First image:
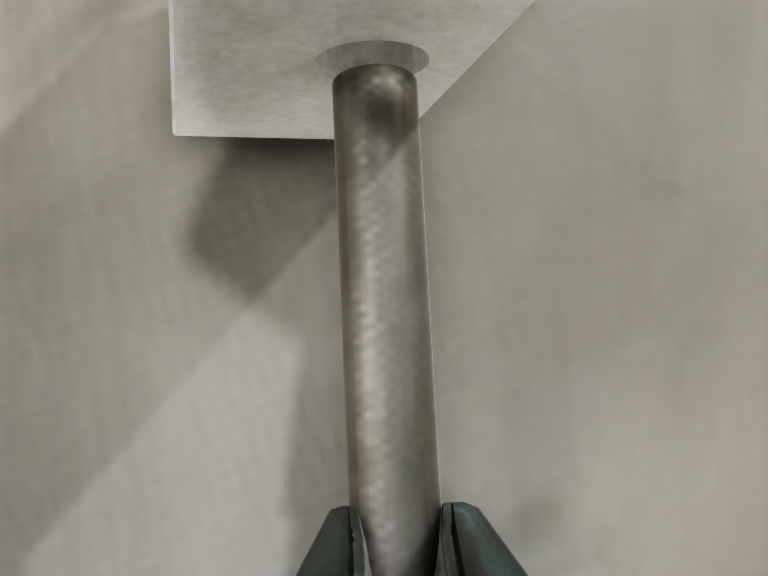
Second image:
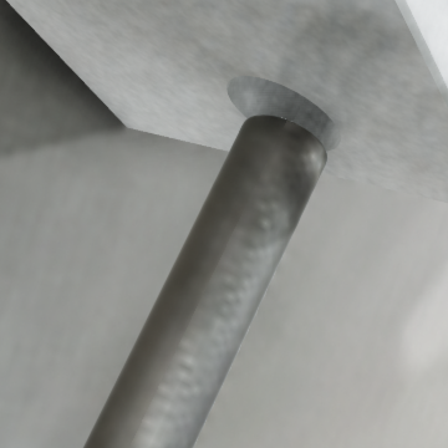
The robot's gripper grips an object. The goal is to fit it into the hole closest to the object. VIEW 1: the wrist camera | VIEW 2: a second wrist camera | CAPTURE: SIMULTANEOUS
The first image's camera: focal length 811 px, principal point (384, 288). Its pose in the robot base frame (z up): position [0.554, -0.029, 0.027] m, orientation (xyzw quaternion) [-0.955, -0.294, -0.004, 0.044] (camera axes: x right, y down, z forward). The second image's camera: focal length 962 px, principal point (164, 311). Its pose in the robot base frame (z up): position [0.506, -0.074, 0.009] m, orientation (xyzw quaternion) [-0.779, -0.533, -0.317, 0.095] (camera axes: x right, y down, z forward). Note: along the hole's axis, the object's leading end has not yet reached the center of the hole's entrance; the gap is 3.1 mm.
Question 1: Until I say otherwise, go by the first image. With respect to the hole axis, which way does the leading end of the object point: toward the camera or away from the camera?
Away

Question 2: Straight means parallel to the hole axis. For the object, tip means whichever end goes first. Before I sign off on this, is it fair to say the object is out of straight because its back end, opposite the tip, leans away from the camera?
No

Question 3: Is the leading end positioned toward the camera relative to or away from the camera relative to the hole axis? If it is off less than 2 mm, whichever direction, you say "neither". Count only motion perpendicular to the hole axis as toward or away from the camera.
Toward

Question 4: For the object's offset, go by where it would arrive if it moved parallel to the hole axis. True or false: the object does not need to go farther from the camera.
False

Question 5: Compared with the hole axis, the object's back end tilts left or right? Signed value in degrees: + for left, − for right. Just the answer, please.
-0.2

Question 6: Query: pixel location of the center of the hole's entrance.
(371, 62)

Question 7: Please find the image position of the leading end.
(374, 78)

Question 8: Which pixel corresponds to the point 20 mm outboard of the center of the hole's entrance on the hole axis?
(378, 212)

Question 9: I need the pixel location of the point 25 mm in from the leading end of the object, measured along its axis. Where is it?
(383, 269)

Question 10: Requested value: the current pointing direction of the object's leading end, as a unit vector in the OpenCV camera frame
[-0.05, -0.99, 0.16]

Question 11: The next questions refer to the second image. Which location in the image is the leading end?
(287, 138)

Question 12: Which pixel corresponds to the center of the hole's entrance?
(282, 114)

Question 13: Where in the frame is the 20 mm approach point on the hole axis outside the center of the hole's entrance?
(204, 256)

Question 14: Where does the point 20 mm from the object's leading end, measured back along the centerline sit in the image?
(216, 285)

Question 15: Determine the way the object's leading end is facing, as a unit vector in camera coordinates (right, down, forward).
[0.43, -0.88, 0.22]

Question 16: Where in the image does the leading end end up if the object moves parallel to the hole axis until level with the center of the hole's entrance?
(299, 116)

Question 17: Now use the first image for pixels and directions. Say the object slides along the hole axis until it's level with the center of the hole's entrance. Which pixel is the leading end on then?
(373, 55)

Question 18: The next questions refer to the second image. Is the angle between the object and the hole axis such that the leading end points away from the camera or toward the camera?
Away

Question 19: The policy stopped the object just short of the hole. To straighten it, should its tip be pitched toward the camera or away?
Its tip should be pitched toward the camera.
